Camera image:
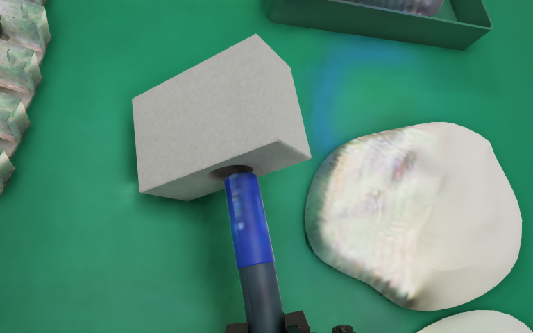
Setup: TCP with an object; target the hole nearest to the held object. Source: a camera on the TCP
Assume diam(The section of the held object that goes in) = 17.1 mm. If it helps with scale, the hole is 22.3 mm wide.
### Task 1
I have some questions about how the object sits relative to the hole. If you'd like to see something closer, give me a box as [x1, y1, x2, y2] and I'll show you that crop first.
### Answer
[150, 120, 320, 290]
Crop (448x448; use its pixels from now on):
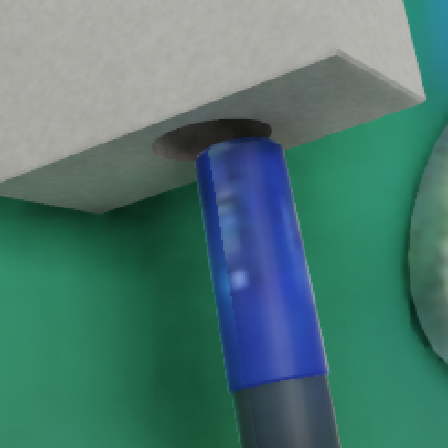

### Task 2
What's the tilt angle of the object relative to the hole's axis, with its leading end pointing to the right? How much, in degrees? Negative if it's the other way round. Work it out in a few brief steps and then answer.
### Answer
Leading end at (238, 150)
50 mm back along its center line: (287, 430)
If it were straight, that would be at (285, 431)
The difference has a component of 1.9 px to the right
At about 5.98 px/mm, that's 1.9 / 5.98 = 0.3 mm
Its tail end leans asin(0.3 / 50) = 0° that way
=> 0
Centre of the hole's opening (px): (212, 140)
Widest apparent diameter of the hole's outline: 122 px
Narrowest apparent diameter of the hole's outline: 38 px
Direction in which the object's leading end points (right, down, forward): [-0.19, -0.93, 0.32]
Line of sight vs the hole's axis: 72 degrees
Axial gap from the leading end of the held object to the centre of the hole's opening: 2.8 mm
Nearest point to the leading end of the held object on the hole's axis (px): (214, 155)
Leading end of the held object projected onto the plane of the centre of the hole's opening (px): (235, 136)
